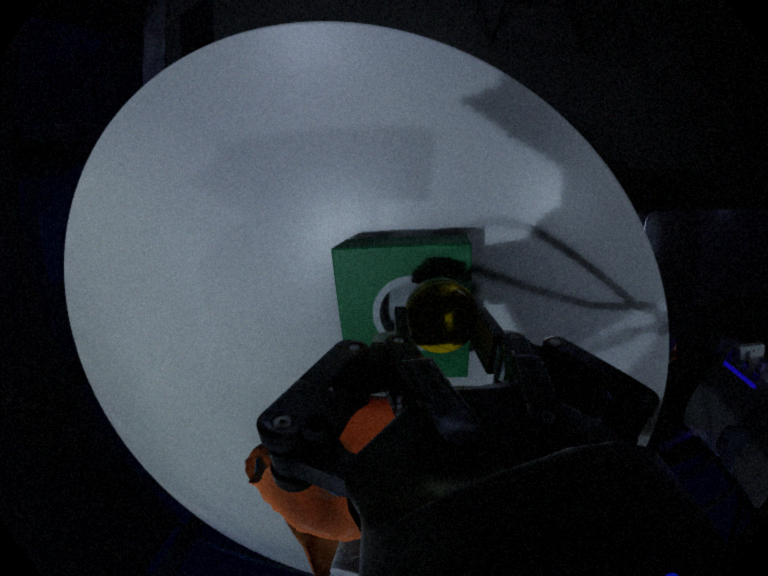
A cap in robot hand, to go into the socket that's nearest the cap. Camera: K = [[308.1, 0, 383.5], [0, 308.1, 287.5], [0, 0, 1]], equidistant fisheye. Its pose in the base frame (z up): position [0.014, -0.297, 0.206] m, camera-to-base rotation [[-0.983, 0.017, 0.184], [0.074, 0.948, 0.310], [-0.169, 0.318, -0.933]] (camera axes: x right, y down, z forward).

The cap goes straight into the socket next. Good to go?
Not yet. Tilt the cap's rear end 7.5° left and 5.9° away from the camera, pivoting on its leading end. Shift the cap 15 mm left and 8 mm away from the camera. Then guide it straight in.

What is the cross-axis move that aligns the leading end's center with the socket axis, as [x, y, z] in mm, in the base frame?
[15.9, 5.8, 0.0]

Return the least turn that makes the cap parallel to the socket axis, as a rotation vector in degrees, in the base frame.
[-5, 8, 0]

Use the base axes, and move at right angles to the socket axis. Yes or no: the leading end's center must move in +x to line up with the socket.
Yes
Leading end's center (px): (439,311)
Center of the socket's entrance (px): (413,315)
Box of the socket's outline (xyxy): [379, 282, 447, 345]
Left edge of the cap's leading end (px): (404,309)
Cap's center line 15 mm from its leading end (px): (443,320)
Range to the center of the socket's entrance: 18.8 cm
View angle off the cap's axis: 19.5°
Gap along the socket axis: 8 mm
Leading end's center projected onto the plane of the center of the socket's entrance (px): (439,306)
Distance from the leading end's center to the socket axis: 17 mm
